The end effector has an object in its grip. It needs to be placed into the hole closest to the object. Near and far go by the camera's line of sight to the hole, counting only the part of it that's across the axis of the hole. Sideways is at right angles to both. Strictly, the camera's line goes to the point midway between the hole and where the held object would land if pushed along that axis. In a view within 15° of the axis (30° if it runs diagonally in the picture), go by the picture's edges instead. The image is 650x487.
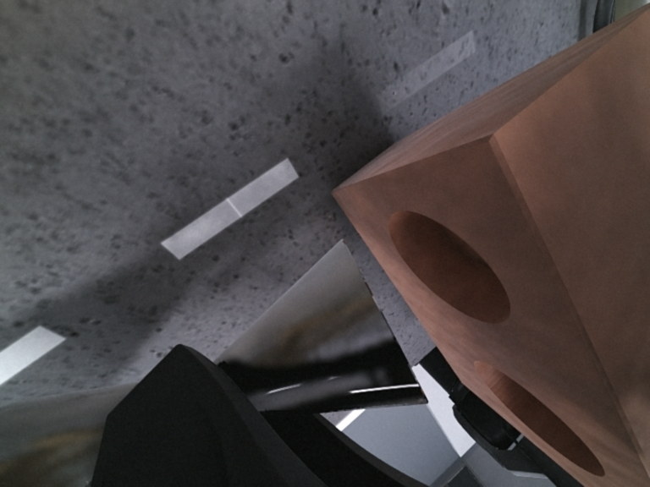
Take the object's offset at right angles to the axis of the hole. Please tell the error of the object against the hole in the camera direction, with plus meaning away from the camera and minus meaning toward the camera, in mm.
-13 mm
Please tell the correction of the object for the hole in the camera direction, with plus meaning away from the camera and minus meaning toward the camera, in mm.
+13 mm
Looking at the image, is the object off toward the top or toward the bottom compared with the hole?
It's off toward the top of the image.
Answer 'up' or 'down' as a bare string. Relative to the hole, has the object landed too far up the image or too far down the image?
up
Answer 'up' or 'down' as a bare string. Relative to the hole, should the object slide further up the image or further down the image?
down
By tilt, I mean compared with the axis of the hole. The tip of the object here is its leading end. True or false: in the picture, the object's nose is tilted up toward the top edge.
False
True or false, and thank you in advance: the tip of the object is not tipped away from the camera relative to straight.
True
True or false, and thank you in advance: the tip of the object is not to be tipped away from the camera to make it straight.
False
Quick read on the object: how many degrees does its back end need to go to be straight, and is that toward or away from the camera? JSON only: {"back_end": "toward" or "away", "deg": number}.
{"back_end": "toward", "deg": 7}
